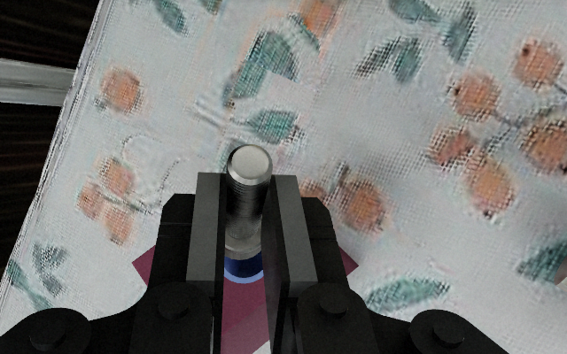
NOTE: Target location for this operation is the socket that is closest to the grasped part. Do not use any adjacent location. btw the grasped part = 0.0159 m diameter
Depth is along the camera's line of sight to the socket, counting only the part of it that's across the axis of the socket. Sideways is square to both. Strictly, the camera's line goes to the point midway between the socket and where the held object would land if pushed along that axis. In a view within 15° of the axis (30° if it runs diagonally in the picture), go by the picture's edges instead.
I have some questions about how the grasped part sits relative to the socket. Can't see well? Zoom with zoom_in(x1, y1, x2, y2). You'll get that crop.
zoom_in(130, 130, 350, 350)
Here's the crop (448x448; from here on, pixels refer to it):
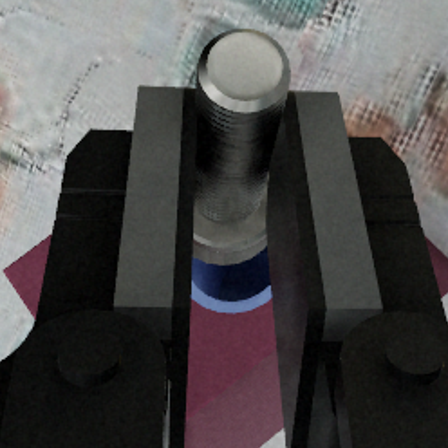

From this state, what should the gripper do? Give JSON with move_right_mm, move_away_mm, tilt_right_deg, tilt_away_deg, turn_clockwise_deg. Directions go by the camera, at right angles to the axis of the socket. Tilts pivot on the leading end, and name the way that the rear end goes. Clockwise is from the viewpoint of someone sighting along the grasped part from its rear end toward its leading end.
{"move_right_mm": -1.7, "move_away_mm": 7.2, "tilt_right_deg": -11, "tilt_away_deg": 8, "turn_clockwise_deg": 0}
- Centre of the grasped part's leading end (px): (223, 212)
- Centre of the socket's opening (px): (234, 252)
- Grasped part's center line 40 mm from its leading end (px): (239, 102)
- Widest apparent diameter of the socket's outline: 102 px
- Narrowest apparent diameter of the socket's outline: 95 px
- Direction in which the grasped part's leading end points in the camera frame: [-0.12, 0.40, 0.91]
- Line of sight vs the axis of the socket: 20°
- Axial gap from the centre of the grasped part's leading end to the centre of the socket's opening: 36 mm
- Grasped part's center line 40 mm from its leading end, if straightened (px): (154, 94)
